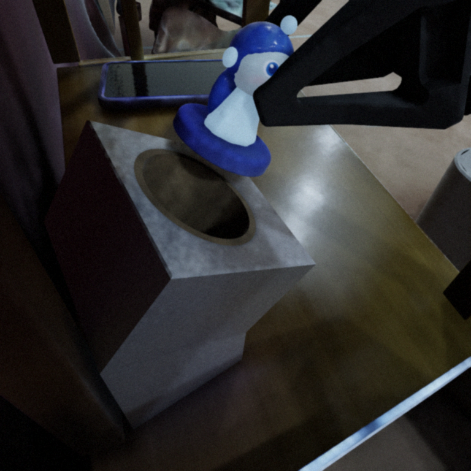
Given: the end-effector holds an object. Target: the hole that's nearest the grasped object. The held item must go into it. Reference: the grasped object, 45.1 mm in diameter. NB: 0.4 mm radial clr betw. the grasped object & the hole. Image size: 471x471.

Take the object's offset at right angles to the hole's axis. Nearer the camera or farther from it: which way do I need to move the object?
Nearer the camera.
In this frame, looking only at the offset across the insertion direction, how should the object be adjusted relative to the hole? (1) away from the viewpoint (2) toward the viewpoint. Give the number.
2
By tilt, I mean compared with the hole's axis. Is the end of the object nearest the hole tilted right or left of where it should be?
right
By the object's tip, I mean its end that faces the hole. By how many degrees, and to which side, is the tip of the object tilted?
5° to the right
